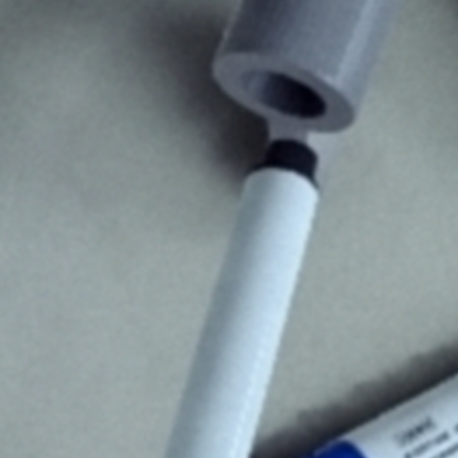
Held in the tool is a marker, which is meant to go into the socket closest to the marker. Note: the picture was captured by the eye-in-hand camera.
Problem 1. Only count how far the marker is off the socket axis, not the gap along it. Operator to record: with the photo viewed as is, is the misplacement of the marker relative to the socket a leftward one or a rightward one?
Rightward
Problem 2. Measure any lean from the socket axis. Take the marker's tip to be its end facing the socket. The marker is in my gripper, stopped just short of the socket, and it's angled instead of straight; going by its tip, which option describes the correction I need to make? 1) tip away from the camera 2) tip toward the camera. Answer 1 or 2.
2
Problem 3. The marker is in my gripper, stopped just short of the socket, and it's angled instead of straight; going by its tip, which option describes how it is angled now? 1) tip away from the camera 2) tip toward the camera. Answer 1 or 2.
1
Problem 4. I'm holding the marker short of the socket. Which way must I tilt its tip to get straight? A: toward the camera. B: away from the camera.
A
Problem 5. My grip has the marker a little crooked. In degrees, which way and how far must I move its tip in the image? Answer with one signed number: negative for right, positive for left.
-5°
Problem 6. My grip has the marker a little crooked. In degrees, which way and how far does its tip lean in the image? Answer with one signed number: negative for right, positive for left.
5°
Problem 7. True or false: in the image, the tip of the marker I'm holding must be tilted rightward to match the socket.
True
